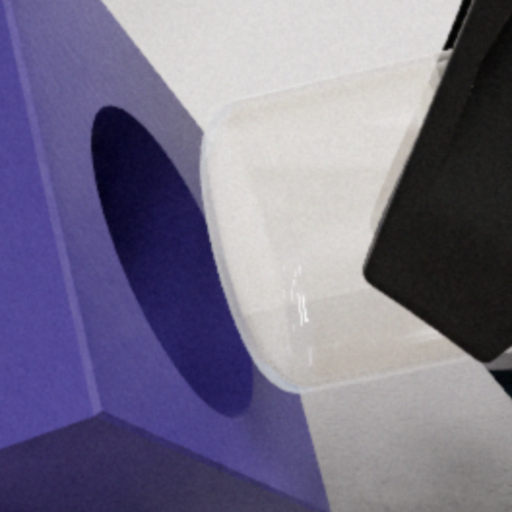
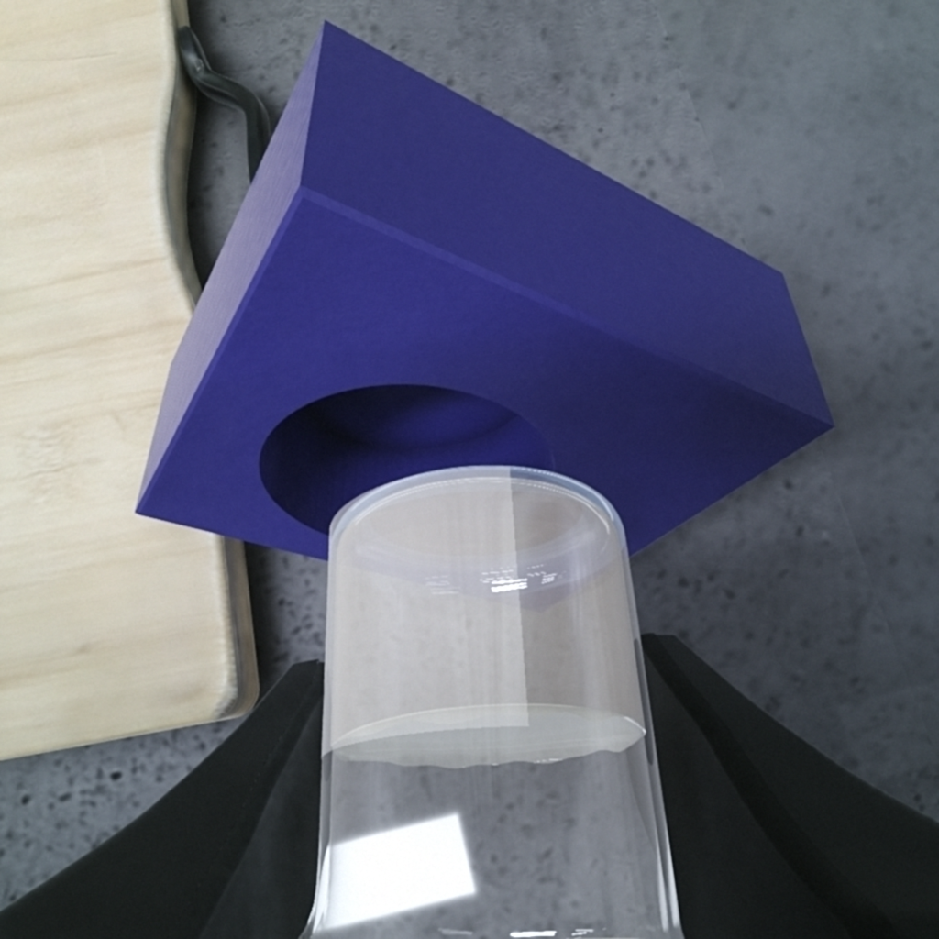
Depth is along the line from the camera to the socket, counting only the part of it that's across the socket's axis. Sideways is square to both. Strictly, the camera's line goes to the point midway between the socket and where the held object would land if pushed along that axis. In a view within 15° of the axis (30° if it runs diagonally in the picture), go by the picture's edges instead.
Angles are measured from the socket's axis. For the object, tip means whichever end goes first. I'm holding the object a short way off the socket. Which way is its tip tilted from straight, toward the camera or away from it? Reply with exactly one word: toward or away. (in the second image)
toward

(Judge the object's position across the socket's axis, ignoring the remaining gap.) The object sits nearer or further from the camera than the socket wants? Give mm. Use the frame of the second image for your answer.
Further, 1.8 mm.

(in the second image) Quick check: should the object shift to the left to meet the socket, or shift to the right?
It should shift to the left.

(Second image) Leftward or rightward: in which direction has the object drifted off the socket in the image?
Rightward

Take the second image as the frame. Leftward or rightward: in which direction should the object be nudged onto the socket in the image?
Leftward

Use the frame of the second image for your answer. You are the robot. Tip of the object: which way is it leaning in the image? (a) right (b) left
b

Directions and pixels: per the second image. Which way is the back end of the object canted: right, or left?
It's canted right.
